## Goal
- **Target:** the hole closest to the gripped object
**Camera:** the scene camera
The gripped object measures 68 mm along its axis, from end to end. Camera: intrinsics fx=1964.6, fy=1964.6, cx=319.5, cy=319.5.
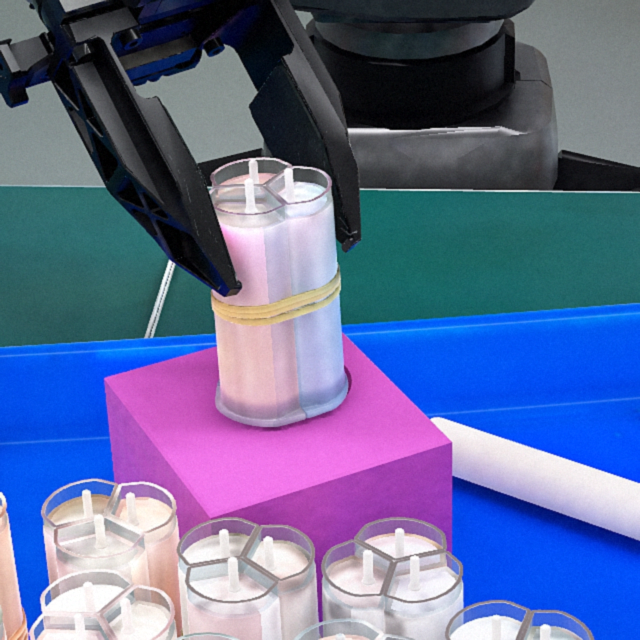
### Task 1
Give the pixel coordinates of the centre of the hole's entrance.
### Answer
(282, 382)
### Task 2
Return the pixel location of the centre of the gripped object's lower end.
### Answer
(279, 390)
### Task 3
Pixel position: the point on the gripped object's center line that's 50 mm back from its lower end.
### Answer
(267, 231)
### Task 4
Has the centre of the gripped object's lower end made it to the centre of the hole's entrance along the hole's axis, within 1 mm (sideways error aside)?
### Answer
Yes
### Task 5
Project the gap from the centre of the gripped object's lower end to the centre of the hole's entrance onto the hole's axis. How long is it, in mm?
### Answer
0.8 mm
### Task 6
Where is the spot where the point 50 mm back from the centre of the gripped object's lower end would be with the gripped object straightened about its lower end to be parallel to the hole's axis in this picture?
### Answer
(271, 232)
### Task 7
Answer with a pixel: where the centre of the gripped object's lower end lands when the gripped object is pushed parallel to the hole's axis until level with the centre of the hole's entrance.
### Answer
(279, 392)
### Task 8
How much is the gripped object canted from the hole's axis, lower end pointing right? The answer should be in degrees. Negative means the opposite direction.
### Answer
+1
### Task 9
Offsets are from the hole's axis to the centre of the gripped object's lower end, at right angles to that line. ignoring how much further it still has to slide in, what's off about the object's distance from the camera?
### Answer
it's too close
